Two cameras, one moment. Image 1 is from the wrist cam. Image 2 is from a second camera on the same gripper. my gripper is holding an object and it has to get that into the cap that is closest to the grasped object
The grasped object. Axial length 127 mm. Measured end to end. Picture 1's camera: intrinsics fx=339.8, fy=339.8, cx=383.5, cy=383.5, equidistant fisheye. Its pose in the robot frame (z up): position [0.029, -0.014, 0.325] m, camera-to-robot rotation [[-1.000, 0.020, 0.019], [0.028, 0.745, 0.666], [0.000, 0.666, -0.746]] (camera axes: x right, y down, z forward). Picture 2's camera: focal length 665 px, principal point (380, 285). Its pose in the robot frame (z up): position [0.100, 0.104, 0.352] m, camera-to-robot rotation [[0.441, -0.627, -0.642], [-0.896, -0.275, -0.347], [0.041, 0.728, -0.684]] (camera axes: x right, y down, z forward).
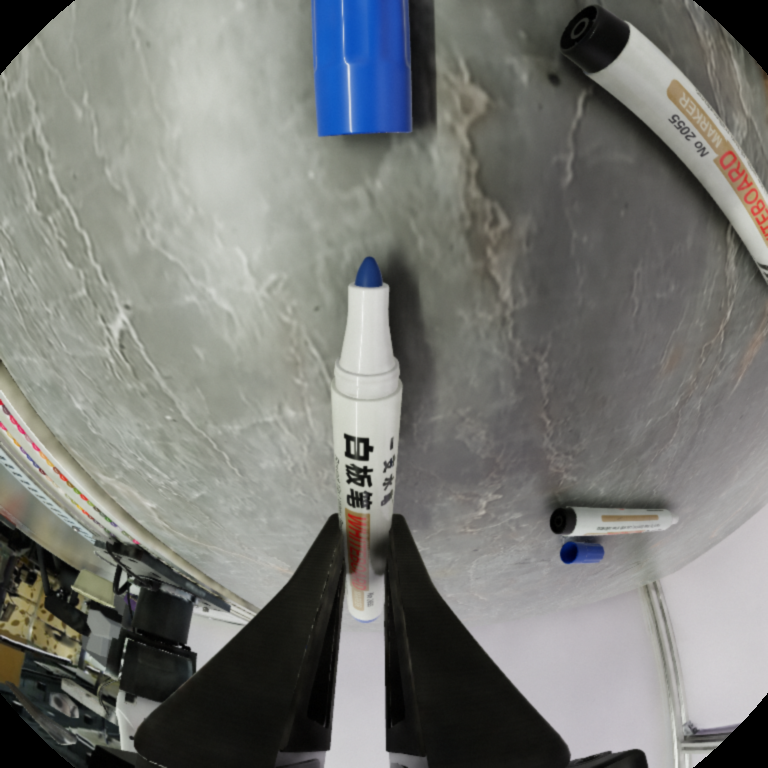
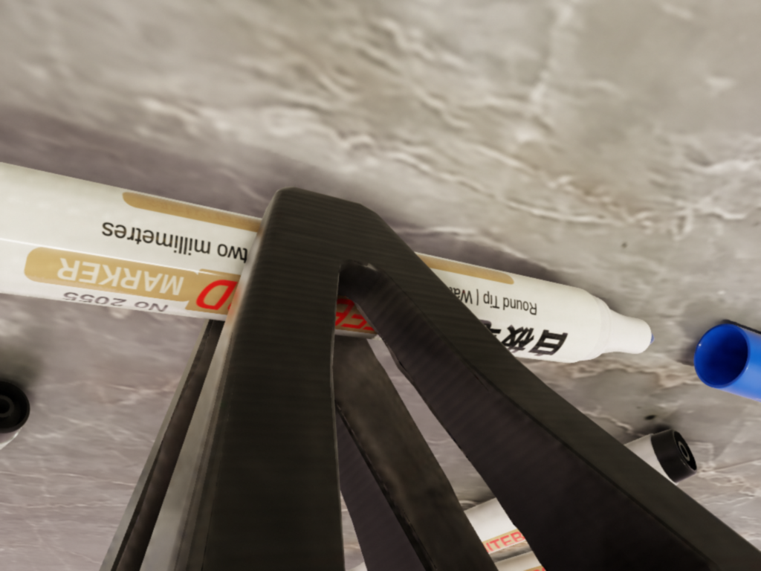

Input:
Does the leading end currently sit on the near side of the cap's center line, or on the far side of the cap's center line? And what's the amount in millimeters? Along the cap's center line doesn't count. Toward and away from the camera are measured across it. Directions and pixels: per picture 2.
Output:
Near side, 2 mm

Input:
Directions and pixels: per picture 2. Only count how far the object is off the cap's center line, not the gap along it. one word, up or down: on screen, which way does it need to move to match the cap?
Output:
up

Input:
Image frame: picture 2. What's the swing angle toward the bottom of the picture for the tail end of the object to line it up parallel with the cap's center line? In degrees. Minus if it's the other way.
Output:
-5

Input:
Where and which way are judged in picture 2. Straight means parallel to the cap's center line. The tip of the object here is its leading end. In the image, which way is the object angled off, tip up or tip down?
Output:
Tip up

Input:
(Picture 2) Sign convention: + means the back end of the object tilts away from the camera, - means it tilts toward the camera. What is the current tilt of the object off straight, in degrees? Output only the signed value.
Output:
-12
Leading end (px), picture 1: (369, 256)
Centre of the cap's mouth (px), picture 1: (365, 133)
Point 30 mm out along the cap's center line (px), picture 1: (373, 301)
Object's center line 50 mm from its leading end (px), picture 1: (365, 481)
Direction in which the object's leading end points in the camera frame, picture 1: [0.04, -0.87, -0.48]
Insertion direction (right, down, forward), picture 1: [-0.03, -0.74, -0.67]
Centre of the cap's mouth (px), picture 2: (720, 355)
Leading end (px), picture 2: (651, 338)
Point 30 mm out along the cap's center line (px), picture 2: (610, 318)
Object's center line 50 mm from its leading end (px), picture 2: (458, 305)
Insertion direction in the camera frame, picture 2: [0.90, 0.28, 0.35]
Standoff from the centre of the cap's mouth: 20 mm
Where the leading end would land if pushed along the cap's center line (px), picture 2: (724, 362)
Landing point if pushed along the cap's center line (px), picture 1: (363, 133)
